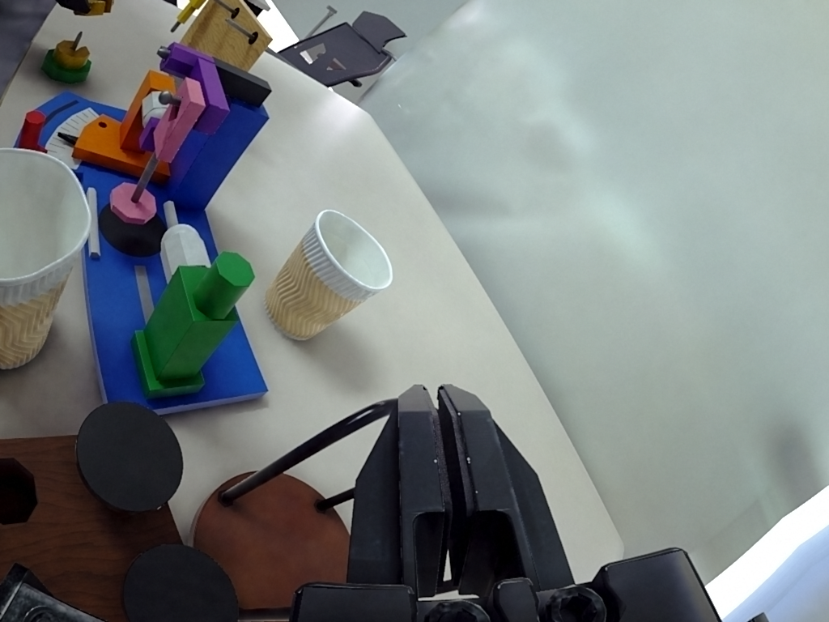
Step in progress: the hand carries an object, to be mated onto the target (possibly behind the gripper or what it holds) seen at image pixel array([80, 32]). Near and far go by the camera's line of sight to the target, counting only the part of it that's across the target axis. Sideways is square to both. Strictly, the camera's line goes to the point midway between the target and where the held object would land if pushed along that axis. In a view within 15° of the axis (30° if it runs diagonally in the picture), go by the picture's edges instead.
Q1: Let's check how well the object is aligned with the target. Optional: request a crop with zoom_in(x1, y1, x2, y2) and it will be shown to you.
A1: zoom_in(50, 0, 150, 100)
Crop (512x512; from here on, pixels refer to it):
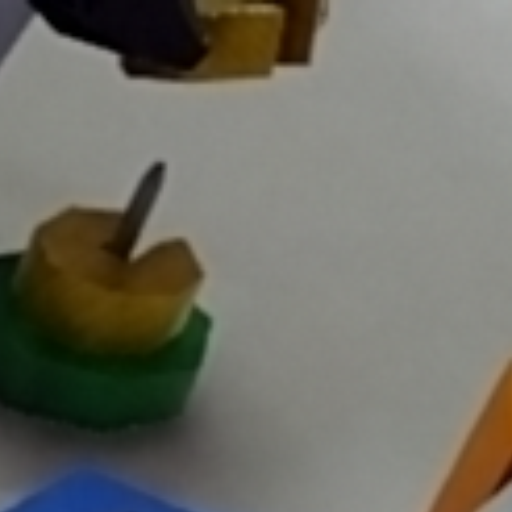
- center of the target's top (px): (158, 167)
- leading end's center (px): (213, 65)
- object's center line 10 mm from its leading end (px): (222, 13)
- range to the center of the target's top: 45.4 cm
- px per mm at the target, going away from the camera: 2.0
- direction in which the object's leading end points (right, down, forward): [-0.42, 0.65, 0.63]
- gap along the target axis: 23.5 mm
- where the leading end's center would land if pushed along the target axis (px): (159, 176)
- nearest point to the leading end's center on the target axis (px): (212, 57)
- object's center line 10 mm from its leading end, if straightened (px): (238, 17)
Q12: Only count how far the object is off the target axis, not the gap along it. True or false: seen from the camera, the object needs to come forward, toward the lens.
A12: False
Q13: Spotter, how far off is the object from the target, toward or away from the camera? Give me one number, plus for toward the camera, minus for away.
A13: +3.8 mm
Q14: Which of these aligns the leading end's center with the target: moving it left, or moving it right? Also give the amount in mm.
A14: left, 1.0 mm
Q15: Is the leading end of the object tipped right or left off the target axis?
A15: right
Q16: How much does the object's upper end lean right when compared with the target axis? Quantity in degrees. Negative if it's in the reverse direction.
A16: -19
